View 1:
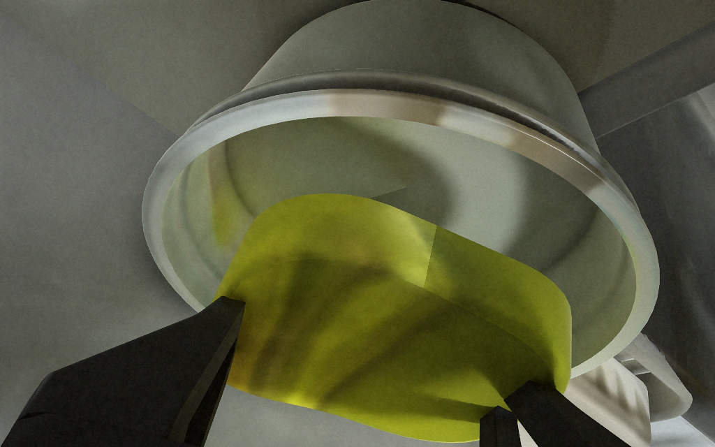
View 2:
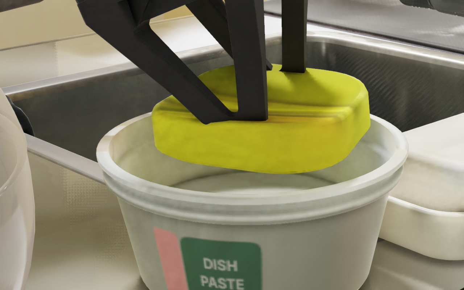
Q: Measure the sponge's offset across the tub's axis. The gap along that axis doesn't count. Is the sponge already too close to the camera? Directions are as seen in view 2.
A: Yes
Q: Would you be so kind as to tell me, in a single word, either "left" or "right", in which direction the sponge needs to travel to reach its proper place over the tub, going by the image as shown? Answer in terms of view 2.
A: left
